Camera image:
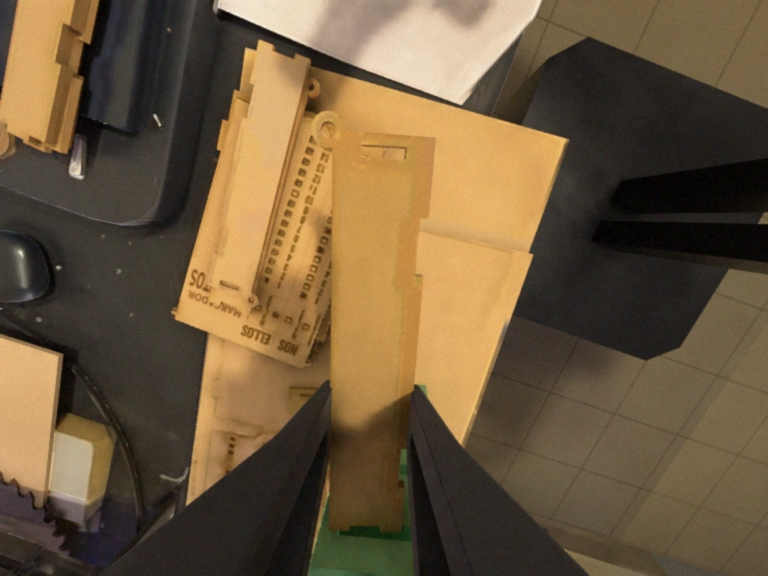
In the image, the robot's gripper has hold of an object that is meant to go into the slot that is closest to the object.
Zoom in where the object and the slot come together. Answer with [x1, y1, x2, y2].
[210, 296, 490, 576]
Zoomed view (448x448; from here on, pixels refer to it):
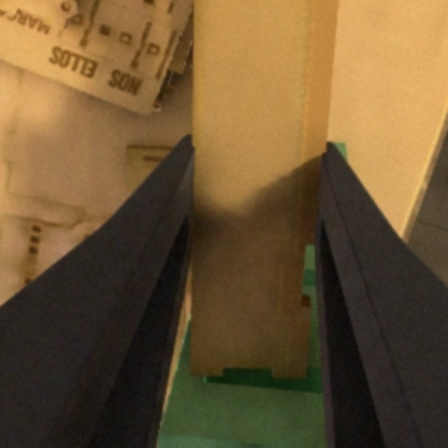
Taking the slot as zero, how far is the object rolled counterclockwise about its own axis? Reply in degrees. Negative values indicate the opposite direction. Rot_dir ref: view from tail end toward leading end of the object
3
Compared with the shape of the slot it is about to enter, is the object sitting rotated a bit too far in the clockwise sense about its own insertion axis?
No
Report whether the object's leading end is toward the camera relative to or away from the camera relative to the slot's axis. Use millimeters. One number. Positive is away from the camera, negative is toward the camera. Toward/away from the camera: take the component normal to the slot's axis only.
-0.4
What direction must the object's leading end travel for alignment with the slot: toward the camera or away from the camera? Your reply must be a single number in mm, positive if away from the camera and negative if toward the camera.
0.4
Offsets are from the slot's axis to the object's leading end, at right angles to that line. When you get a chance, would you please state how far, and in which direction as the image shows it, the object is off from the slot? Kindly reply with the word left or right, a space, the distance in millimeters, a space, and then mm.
left 4.6 mm
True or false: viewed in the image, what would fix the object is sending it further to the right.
True
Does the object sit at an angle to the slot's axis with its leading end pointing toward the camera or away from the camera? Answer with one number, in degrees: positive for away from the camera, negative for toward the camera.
1
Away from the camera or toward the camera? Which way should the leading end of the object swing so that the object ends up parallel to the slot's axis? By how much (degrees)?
1° toward
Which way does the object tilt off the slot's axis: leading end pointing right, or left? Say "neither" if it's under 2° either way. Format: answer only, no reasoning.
neither
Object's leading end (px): [247, 370]
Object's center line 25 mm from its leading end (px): [252, 280]
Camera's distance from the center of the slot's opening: 14.2 cm
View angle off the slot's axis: 38°
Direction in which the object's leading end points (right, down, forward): [-0.05, 0.97, 0.25]
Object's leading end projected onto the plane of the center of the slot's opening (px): [247, 375]
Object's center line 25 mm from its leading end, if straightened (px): [252, 278]
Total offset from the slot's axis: 4.6 mm
